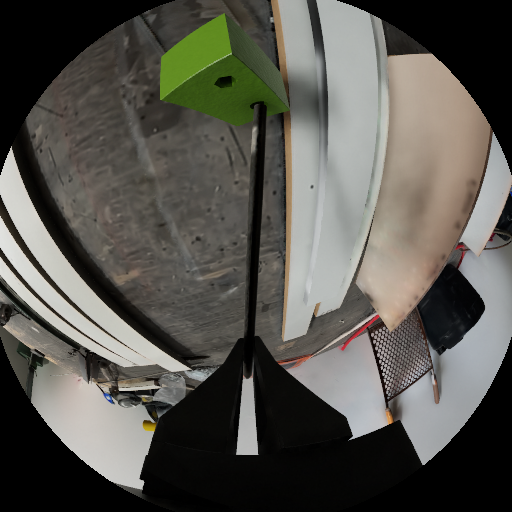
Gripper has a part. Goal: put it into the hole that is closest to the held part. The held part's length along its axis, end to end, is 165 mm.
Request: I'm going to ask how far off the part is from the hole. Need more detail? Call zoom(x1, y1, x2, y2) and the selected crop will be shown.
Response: zoom(200, 70, 300, 170)
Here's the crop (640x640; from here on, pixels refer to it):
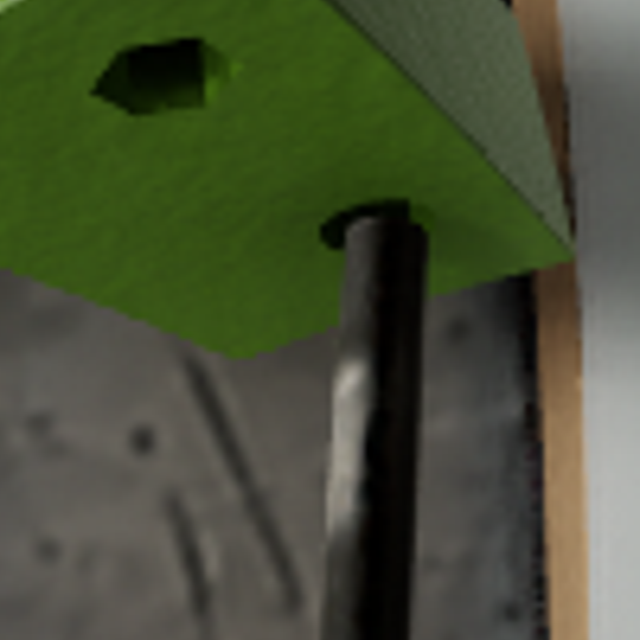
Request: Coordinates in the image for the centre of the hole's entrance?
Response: [378, 227]
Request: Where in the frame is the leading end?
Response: [386, 237]
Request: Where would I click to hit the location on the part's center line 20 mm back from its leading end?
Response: [375, 435]
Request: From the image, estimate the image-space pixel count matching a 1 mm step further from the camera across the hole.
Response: 5.0
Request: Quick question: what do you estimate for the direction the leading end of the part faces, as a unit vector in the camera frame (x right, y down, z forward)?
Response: [0.05, -0.98, -0.19]
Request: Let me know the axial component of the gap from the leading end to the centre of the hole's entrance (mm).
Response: 3
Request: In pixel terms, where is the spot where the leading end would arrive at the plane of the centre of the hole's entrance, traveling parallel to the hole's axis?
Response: [380, 205]
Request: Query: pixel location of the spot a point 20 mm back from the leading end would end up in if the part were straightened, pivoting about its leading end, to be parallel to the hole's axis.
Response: [423, 443]
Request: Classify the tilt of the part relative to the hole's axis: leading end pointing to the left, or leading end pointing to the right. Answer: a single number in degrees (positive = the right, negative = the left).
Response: +10
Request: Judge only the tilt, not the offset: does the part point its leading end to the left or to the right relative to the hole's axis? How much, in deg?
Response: 10 deg right
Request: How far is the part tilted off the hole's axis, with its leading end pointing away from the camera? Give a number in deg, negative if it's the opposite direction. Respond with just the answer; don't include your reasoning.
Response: +7
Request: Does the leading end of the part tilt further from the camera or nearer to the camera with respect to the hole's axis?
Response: further
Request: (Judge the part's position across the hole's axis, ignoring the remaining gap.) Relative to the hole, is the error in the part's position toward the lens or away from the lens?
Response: Toward the lens
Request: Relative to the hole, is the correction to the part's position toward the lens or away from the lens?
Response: Away from the lens
